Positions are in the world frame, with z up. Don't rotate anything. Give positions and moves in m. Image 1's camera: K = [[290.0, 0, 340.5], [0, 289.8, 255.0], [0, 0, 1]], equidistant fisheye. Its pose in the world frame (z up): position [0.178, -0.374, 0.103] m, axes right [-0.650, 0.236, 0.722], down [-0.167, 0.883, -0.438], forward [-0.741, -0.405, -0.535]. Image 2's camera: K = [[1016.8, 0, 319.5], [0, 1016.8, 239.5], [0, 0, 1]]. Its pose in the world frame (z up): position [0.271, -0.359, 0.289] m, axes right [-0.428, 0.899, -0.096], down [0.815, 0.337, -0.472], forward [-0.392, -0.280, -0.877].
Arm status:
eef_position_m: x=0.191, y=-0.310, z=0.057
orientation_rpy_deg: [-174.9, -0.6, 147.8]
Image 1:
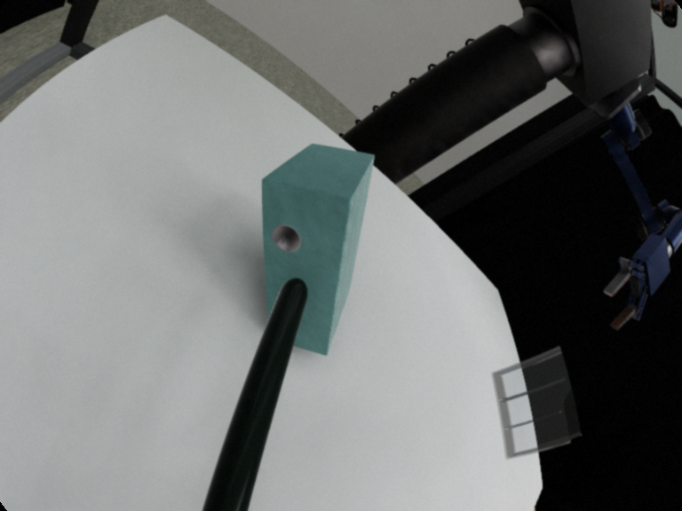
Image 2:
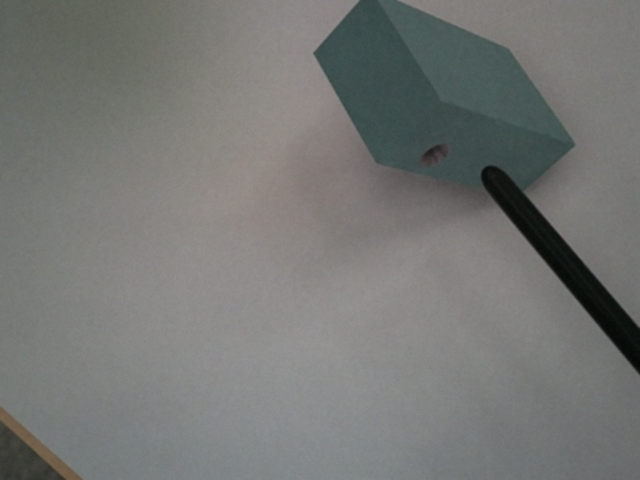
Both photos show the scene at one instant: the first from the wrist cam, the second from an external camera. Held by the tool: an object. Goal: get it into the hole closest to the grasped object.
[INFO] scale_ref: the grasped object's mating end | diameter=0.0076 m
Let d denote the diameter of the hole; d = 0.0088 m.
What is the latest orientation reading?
[-174.9, -0.6, 147.8]

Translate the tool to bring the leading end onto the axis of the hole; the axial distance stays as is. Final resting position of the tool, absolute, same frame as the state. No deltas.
x=0.198, y=-0.316, z=0.055
